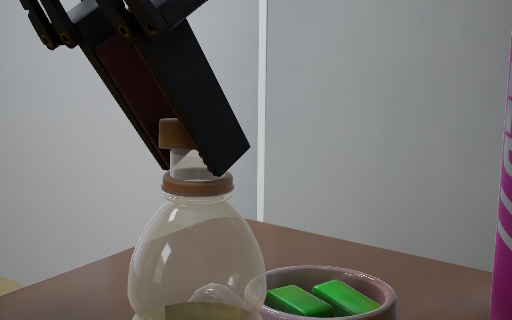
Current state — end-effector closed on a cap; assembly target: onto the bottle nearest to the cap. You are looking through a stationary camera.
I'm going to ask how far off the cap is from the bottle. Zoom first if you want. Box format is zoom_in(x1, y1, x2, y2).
zoom_in(120, 80, 270, 230)
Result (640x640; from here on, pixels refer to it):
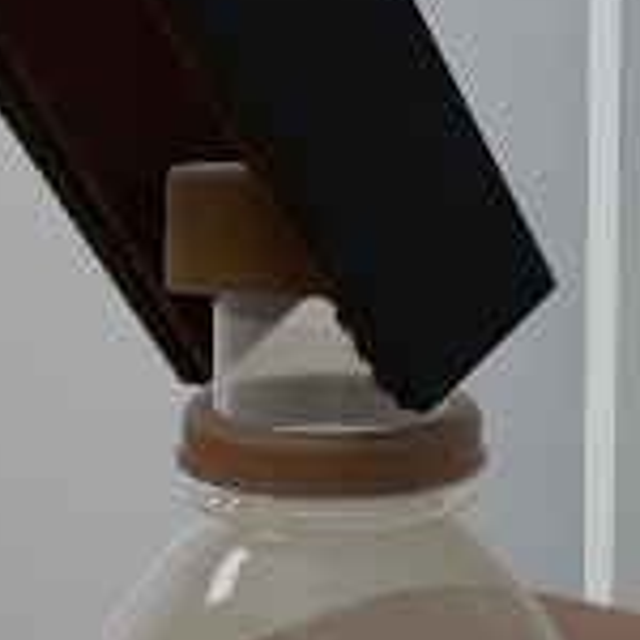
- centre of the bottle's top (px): (332, 404)
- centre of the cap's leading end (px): (311, 289)
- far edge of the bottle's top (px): (332, 371)
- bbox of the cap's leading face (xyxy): [164, 281, 457, 298]
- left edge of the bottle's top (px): (181, 404)
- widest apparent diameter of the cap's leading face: 292 px
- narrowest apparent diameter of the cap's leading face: 17 px
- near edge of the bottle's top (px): (332, 440)
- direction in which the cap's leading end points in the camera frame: [-0.01, 1.00, 0.07]
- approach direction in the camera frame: [-0.02, 0.98, 0.21]
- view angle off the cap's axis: 87 degrees
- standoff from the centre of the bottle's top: 12.3 mm
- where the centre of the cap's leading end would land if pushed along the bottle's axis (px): (311, 397)
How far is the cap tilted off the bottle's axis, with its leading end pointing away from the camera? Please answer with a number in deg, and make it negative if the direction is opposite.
-8
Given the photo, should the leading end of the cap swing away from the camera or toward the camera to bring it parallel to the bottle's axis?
away
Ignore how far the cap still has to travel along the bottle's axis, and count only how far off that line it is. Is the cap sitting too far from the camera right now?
Yes
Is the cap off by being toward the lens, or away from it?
Away from the lens, 3.4 mm.
